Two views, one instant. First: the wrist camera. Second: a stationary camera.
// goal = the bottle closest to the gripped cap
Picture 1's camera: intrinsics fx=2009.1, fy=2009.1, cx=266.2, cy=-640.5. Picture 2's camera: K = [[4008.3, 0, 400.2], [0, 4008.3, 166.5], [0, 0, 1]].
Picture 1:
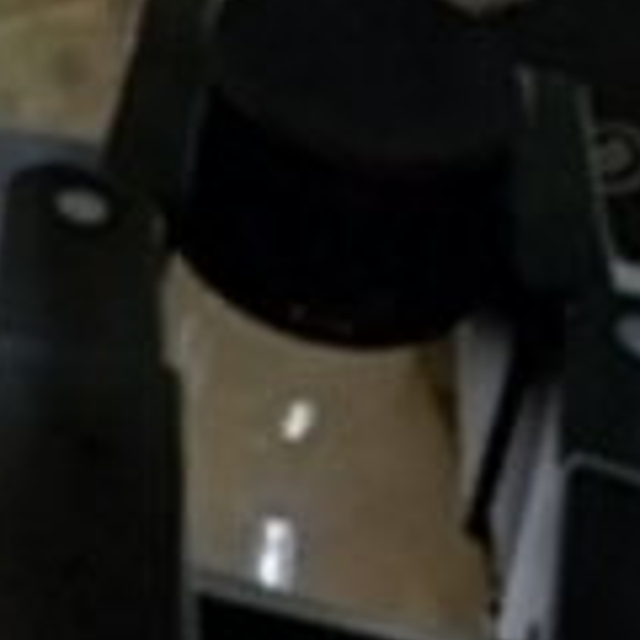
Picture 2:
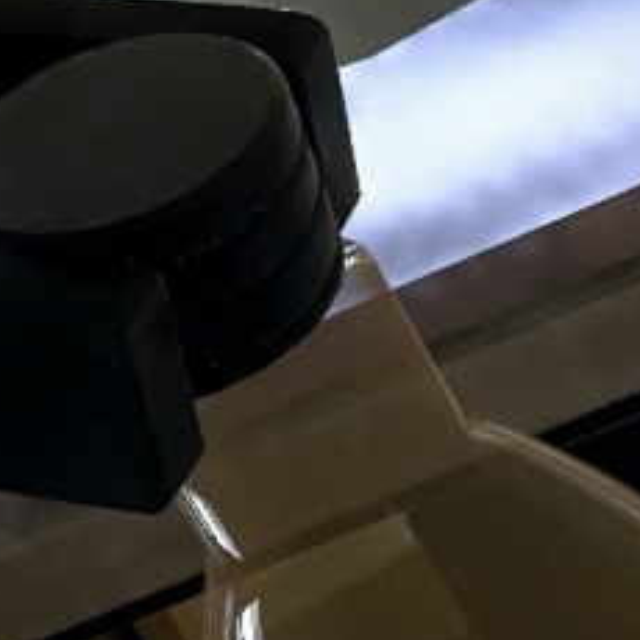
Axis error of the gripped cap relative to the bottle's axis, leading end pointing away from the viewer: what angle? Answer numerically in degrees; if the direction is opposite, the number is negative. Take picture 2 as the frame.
8
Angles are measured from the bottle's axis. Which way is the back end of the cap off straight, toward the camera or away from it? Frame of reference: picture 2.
Toward the camera, by 8°.
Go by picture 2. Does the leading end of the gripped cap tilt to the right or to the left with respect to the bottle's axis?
left
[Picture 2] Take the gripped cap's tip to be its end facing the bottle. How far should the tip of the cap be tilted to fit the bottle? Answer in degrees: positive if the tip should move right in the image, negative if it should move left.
+8°
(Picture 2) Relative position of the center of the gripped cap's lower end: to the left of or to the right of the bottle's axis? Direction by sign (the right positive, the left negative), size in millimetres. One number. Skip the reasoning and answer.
-4
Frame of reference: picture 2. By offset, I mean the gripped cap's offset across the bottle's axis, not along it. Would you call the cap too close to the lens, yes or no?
No
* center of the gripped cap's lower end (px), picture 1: (325, 228)
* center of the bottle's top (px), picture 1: (306, 227)
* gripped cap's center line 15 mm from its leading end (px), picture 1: (361, 85)
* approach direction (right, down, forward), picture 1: [-0.18, 0.88, 0.44]
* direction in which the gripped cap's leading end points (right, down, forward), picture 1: [-0.20, 0.95, 0.25]
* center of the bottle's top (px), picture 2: (244, 329)
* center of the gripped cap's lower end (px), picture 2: (178, 302)
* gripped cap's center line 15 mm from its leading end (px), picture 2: (123, 160)
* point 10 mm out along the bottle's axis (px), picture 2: (188, 237)
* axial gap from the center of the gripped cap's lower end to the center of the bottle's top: 5 mm
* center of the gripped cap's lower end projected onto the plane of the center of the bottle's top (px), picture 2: (203, 344)
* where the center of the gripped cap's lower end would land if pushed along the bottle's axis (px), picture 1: (316, 263)
